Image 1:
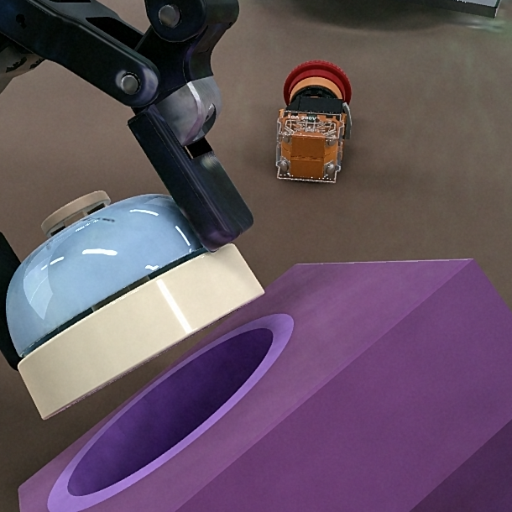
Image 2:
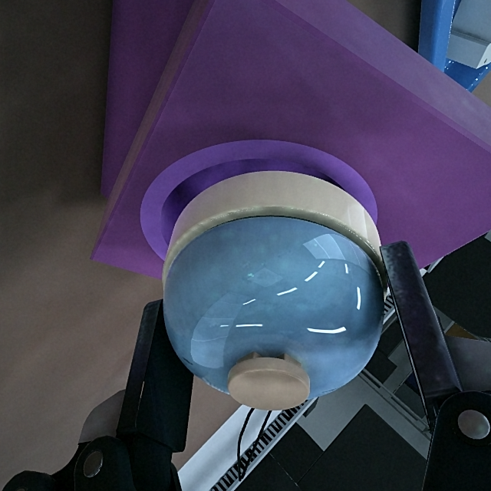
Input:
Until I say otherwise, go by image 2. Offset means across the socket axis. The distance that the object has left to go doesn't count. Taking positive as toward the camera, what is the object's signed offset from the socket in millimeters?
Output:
+2.9 mm
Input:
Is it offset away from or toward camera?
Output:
Toward
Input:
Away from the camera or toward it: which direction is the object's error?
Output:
Toward the camera.
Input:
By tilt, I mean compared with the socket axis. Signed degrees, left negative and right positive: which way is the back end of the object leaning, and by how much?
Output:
-3°
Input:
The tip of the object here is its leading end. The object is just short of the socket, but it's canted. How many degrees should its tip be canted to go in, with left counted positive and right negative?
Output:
+3°
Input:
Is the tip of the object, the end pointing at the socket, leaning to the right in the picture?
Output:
Yes
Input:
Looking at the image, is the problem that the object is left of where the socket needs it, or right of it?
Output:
It's right of it.
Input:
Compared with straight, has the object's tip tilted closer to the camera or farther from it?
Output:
Farther from the camera.
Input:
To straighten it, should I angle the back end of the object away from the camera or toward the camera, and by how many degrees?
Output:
Away from the camera, 13 degrees
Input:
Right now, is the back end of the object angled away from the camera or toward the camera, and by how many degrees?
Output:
Toward the camera, 13 degrees
